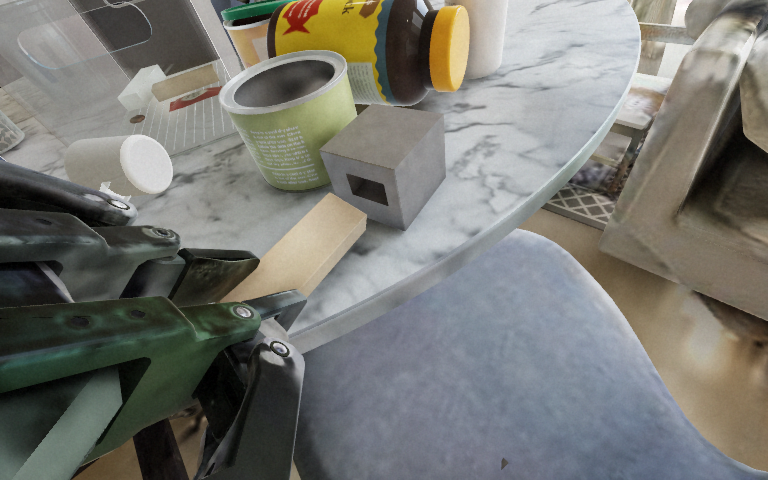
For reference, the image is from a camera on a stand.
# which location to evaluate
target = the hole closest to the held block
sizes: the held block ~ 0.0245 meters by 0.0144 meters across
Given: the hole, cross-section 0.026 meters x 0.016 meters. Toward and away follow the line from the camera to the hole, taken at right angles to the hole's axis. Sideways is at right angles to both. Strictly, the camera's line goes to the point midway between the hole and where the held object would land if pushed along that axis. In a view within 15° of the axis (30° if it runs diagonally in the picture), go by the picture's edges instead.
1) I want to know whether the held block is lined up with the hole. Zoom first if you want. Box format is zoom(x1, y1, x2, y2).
zoom(250, 130, 440, 320)
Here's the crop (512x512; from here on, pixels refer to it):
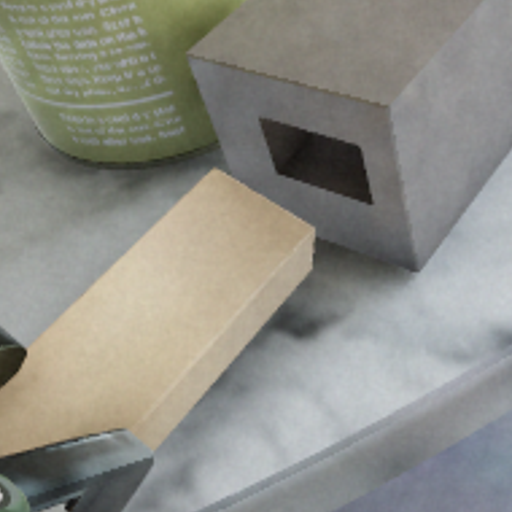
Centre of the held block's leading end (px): (264, 217)
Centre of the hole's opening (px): (315, 160)
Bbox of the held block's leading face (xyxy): [214, 164, 316, 268]
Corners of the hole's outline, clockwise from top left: (257, 115), (360, 145), (373, 205), (276, 173)
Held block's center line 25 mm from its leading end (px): (183, 304)
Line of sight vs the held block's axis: 62 degrees
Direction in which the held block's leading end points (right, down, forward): [0.55, -0.68, 0.48]
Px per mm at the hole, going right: 4.9
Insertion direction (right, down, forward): [0.54, -0.70, 0.47]
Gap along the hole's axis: 17 mm
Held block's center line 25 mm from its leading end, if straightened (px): (184, 305)
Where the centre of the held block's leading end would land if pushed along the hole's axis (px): (313, 164)
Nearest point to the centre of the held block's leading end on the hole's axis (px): (266, 213)
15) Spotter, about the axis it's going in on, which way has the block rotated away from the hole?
Clockwise
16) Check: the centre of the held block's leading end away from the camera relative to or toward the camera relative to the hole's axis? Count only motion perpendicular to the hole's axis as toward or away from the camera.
Away
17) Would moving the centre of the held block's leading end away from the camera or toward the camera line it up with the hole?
Toward
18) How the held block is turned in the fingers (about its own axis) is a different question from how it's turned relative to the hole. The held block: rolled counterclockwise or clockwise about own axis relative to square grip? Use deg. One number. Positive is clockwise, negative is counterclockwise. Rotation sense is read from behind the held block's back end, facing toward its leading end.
-2
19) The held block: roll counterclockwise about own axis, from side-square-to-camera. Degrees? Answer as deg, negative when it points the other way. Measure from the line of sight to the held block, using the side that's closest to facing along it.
24
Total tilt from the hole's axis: 1 degree
